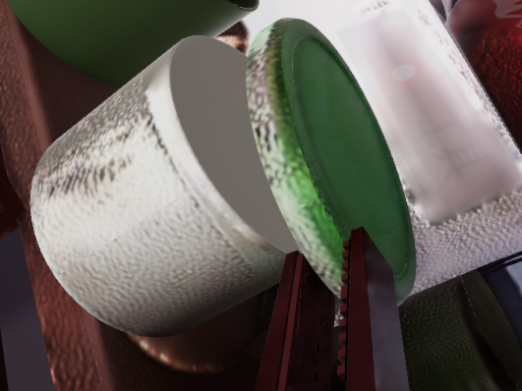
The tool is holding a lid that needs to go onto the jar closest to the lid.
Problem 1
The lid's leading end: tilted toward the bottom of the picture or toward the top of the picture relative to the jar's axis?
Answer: up
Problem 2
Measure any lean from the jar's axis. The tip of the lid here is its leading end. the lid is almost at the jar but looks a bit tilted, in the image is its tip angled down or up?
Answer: its tip is angled up.
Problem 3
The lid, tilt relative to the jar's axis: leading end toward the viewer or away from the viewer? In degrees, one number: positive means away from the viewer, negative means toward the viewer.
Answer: 0
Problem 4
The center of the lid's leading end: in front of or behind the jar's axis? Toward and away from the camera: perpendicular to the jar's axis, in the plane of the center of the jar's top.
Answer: in front
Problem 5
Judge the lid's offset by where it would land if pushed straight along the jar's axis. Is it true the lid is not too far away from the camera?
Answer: Yes
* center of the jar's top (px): [268, 141]
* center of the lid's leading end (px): [330, 162]
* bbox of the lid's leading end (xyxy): [244, 29, 391, 313]
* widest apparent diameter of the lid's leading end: 302 px
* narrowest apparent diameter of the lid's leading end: 102 px
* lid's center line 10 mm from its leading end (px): [352, 153]
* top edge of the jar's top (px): [200, 34]
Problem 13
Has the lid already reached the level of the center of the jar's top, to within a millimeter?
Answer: no
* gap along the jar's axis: 22.5 mm
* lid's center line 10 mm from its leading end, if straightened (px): [350, 150]
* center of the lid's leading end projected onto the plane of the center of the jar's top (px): [287, 189]
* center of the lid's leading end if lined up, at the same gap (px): [309, 115]
